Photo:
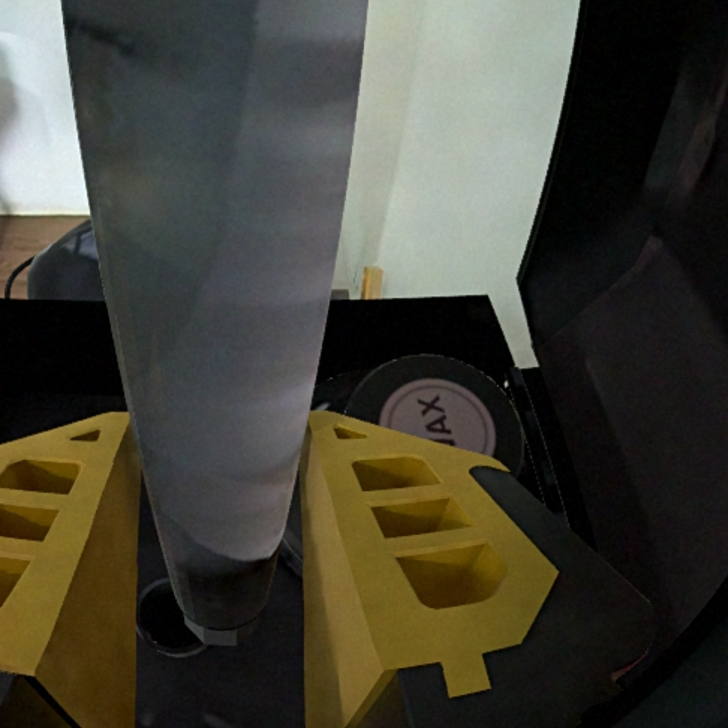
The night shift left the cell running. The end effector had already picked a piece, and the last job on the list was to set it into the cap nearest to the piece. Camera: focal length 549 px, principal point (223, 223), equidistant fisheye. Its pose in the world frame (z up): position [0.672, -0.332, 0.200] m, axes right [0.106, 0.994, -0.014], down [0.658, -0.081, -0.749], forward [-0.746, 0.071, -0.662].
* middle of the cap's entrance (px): (174, 614)
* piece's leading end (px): (222, 613)
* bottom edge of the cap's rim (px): (173, 648)
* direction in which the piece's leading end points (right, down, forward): [0.01, 0.89, 0.46]
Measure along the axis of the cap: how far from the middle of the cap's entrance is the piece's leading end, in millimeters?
Unclear from nearly end-on: probably 5 to 24 mm. A side view would settle it.
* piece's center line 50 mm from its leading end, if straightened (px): (218, 580)
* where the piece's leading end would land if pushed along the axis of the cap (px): (223, 621)
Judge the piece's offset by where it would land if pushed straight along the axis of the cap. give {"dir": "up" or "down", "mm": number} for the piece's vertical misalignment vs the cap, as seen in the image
{"dir": "down", "mm": 2}
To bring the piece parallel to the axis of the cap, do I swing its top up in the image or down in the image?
down
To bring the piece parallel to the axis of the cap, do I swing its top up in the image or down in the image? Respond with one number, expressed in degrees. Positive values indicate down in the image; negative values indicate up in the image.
14
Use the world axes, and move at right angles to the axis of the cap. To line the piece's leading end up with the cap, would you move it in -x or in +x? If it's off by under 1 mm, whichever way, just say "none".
-x
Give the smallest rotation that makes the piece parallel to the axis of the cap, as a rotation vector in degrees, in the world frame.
[2, 14, 0]
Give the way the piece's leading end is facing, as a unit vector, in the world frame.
[0.24, -0.03, -0.97]
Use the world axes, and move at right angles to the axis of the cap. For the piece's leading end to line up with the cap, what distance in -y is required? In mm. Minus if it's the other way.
14
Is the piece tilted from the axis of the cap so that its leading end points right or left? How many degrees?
0°
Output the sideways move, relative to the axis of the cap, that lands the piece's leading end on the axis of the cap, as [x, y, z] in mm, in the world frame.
[-3.6, -14.4, 0.0]
